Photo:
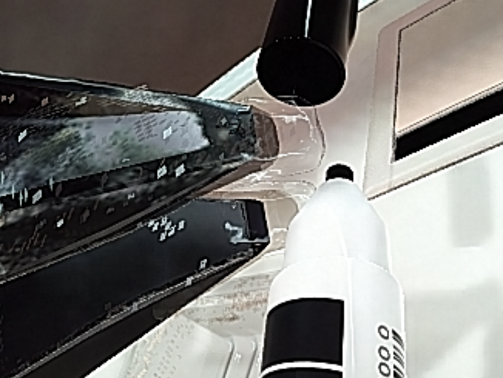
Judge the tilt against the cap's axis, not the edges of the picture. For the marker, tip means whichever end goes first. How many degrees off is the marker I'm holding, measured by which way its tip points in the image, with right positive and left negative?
-3°

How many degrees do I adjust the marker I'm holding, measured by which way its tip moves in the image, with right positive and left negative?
3°

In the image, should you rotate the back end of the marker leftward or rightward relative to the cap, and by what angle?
Leftward, 3°

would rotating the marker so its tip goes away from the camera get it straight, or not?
no

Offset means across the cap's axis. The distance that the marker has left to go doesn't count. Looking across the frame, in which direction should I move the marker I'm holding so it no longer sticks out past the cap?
To the left.

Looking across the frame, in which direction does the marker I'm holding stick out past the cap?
To the right.

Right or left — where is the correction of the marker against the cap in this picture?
Left
